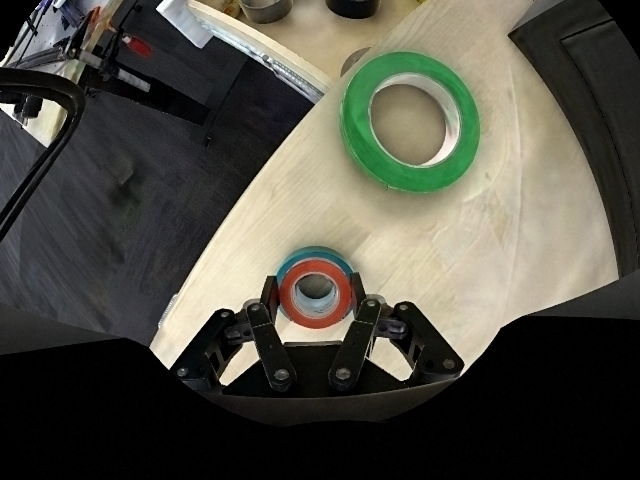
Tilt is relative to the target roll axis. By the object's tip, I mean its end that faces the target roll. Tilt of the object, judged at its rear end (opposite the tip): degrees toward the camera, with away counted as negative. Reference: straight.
12°
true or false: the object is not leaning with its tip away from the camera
false
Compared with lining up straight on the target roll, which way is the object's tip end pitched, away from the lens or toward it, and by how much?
Away from the lens, 12°
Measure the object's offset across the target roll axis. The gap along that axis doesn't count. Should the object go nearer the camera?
No
